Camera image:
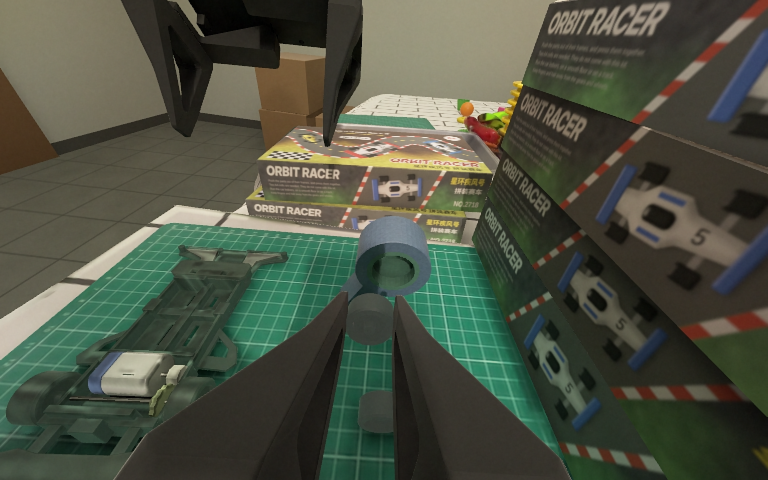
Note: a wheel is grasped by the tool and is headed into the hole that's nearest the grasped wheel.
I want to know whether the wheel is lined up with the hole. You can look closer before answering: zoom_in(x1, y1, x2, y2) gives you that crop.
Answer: zoom_in(300, 210, 470, 380)
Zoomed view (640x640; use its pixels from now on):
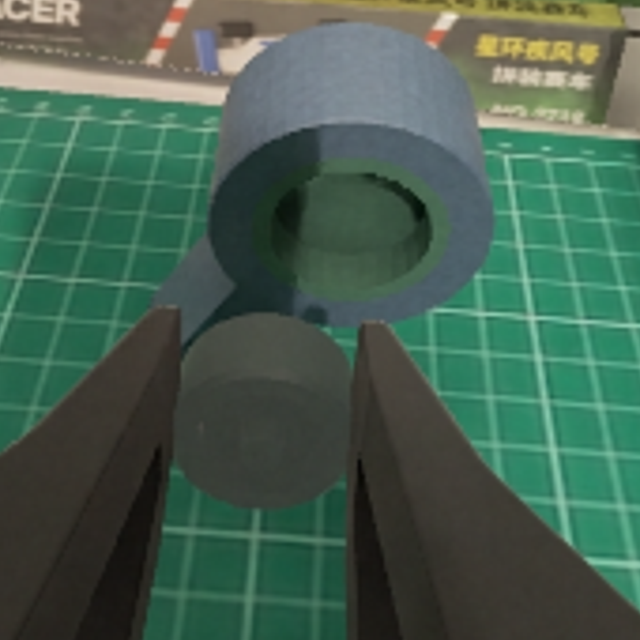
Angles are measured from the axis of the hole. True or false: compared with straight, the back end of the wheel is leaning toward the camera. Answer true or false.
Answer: true
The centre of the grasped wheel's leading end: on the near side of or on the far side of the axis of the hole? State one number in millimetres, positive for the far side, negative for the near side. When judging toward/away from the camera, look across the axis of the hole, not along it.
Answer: -3.3
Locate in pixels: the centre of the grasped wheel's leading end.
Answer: (267, 379)
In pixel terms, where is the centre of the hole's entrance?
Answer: (350, 233)
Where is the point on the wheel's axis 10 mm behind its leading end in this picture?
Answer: (262, 439)
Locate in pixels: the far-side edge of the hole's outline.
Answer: (347, 290)
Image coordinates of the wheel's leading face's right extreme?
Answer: (354, 382)
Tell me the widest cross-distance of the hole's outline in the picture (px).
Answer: 163
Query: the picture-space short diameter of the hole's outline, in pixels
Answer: 117
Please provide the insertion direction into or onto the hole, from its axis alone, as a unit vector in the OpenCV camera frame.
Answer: [0.02, -0.61, 0.79]
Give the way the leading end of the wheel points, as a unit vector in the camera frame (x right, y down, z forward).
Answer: [0.01, -0.44, 0.90]
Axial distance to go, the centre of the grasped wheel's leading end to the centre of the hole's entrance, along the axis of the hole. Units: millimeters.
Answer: 29.0 mm
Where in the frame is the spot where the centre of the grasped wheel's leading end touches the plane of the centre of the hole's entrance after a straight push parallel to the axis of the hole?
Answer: (278, 215)
